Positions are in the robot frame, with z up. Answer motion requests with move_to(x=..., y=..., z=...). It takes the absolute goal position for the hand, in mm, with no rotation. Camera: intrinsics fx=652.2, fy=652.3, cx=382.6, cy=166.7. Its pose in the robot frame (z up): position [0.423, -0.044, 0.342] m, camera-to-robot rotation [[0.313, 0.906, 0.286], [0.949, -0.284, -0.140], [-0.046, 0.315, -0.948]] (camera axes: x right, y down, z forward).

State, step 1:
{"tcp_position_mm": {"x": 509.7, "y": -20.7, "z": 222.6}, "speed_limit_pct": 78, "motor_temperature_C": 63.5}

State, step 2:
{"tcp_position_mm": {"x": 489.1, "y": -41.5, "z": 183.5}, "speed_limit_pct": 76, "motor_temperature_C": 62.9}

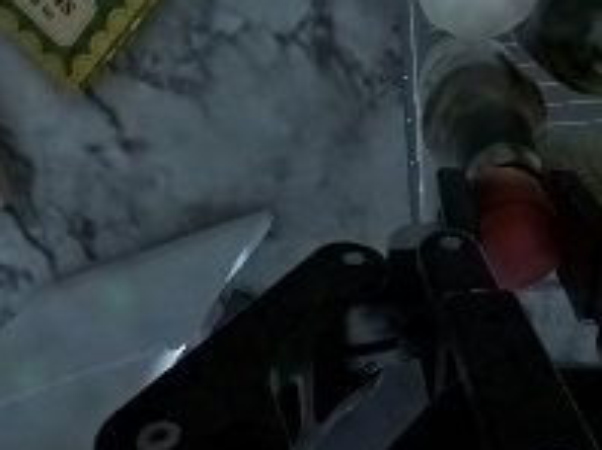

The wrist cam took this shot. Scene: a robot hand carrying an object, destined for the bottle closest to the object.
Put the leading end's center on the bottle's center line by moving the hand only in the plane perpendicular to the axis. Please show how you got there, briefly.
Now at {"x": 489.1, "y": -41.5, "z": 183.5}
Move by {"x": -0.6, "y": 4.1, "z": 0.0}
x: 489.1 - 0.6 = 488.5
y: -41.5 + 4.1 = -37.4
z: 183.5 + 0.0 = 183.5
Final answer: move_to(x=488.5, y=-37.4, z=183.5)
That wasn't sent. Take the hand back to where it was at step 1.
move_to(x=509.7, y=-20.7, z=222.6)
